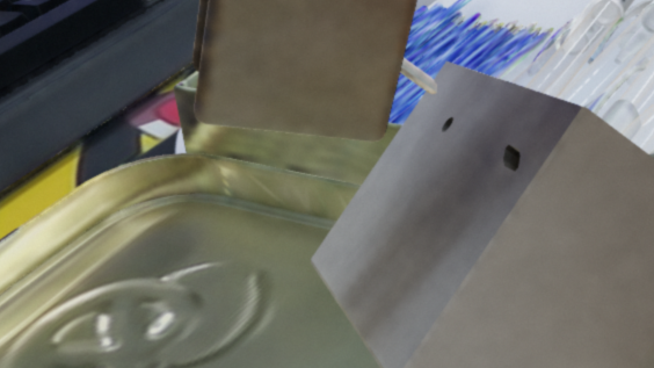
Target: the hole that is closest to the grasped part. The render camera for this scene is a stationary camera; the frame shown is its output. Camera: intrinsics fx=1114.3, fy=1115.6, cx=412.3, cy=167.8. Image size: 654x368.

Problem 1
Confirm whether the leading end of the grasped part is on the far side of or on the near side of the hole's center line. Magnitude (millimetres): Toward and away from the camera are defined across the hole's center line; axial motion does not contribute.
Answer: 0.1 mm to the near side
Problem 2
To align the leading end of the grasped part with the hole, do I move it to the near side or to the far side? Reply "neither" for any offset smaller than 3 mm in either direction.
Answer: neither
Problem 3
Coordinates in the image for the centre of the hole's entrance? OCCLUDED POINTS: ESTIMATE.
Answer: (511, 157)
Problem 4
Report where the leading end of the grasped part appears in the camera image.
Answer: (434, 88)
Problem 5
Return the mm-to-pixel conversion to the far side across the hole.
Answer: 2.6
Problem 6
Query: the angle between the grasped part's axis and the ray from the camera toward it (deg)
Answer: 73
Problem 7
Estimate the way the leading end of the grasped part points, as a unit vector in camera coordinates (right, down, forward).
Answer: [0.78, 0.53, 0.32]
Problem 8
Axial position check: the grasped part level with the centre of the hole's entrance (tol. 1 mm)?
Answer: No
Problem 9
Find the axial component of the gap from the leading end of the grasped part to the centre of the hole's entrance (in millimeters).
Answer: 16.3
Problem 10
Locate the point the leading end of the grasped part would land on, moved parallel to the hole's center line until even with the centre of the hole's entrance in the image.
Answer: (518, 148)
